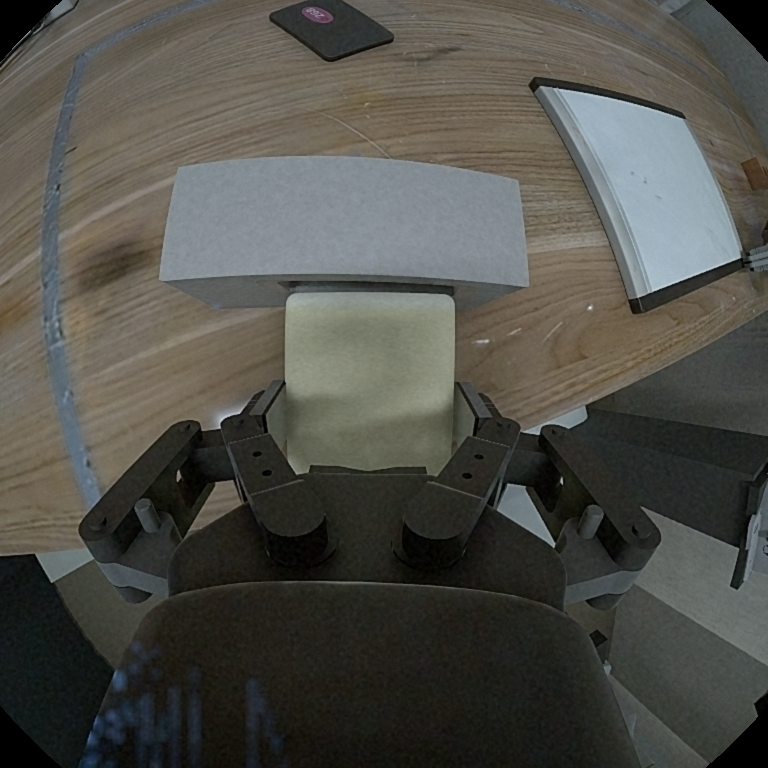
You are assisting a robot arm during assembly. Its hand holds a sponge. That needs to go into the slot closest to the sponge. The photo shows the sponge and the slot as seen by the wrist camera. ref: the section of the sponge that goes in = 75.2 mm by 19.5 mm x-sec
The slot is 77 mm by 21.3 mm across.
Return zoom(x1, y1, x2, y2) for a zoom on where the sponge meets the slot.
zoom(220, 220, 560, 560)
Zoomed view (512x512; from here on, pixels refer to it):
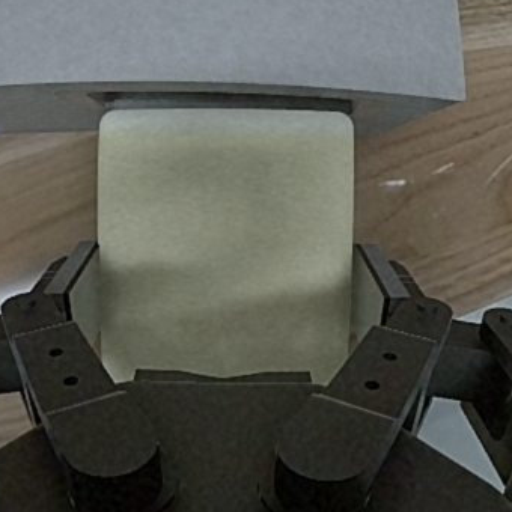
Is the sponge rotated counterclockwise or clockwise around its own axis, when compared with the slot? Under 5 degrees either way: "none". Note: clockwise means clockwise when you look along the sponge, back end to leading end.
Counterclockwise
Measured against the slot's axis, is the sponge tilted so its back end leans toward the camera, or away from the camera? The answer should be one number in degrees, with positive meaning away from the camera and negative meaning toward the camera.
1
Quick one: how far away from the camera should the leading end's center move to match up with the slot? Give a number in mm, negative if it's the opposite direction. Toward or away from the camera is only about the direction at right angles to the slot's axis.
-7.8
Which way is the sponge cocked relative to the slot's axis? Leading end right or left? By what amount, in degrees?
1 degree right
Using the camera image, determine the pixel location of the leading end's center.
[231, 111]
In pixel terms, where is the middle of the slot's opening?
[229, 102]
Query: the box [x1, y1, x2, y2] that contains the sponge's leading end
[107, 105, 348, 119]
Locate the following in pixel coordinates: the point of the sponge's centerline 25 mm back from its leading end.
[230, 196]
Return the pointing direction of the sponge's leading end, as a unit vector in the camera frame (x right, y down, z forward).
[0.01, -1.00, -0.06]
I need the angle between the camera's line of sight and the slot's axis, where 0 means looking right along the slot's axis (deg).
76
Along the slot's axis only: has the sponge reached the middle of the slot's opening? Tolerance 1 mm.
Yes
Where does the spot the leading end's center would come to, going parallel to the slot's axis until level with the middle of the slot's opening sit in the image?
[231, 108]
